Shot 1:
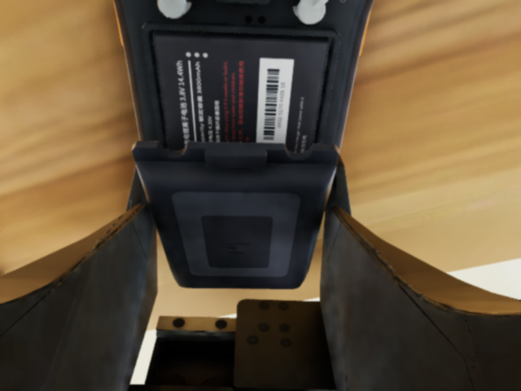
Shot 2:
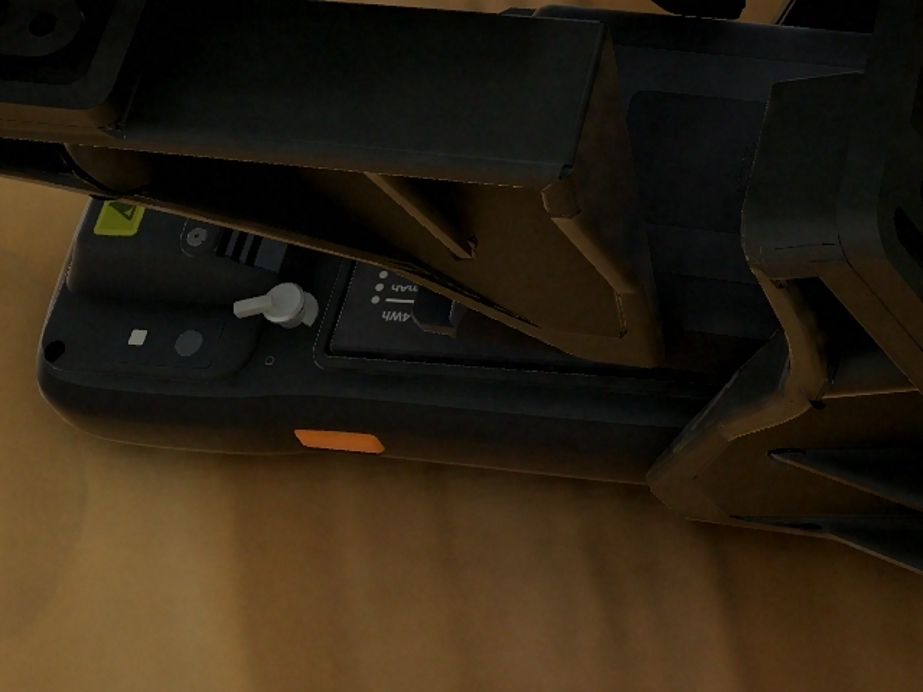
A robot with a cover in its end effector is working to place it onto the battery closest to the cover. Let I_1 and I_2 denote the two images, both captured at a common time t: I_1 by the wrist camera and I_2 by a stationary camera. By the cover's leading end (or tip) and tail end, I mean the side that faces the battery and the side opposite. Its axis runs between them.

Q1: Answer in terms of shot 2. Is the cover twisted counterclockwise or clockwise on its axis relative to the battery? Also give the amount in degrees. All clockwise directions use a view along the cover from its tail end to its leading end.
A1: Counterclockwise, 1°
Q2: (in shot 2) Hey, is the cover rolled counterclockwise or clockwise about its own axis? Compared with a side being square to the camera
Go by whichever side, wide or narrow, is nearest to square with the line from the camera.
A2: Clockwise
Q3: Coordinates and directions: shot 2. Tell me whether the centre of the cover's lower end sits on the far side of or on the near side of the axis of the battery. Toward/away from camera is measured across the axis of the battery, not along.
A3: Near side
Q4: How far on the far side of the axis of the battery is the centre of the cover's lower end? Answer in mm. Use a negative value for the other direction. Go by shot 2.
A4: -15.2
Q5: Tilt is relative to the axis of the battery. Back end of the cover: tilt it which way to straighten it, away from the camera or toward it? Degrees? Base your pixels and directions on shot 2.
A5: Away from the camera, 4°
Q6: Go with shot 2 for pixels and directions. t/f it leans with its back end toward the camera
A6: true
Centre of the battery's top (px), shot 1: (241, 142)
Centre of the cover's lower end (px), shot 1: (238, 223)
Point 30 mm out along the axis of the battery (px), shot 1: (238, 209)
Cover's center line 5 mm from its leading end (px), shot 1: (238, 235)
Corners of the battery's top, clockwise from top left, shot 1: (152, 34), (333, 43), (302, 216), (175, 212)
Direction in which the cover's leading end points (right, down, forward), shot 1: [0.00, -0.82, 0.57]
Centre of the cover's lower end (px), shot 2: (749, 200)
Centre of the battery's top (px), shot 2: (576, 227)
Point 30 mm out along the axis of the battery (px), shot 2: (525, 113)
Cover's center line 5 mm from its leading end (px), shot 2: (748, 181)
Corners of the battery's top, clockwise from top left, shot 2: (408, 93), (833, 107), (772, 382), (324, 344)
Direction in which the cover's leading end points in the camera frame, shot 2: [0.15, 0.50, 0.85]
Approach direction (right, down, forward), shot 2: [0.30, 0.51, 0.81]
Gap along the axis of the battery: 10.3 mm
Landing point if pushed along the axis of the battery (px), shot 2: (762, 238)
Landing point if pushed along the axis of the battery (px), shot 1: (239, 202)
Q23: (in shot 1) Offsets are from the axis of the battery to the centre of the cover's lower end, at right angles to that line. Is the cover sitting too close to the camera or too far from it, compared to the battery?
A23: Too far
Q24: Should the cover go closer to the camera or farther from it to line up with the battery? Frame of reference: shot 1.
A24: Closer
